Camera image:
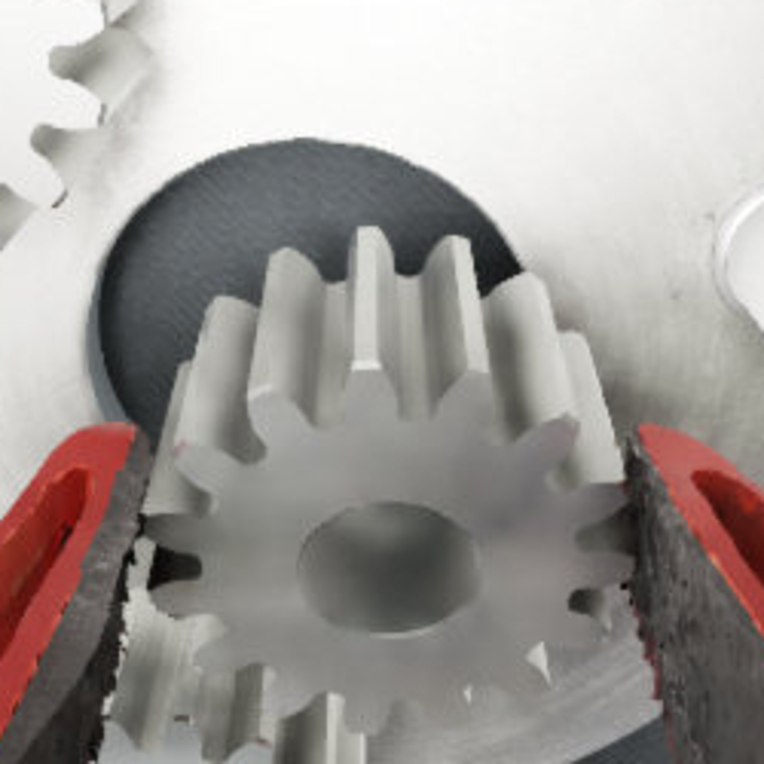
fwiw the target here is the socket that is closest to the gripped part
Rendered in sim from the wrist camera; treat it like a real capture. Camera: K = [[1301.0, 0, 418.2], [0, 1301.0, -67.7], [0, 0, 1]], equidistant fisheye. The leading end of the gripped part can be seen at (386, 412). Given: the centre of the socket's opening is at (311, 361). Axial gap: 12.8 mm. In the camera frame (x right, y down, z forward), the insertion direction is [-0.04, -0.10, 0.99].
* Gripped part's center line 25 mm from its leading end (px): (389, 568)
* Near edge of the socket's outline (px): (318, 140)
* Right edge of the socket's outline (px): (541, 368)
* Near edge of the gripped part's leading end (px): (396, 224)
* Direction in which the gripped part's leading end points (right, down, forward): [-0.03, -0.21, 0.98]
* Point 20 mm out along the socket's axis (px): (303, 445)
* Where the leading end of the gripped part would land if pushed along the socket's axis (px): (385, 361)

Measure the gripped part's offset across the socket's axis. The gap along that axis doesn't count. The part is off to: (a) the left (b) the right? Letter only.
b

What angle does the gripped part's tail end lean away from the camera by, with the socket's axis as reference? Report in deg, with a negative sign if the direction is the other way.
6

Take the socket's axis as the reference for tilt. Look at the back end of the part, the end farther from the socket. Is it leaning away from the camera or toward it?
Away

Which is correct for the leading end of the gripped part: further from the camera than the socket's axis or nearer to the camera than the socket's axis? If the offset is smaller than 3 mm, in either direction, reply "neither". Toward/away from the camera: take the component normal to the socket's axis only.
neither
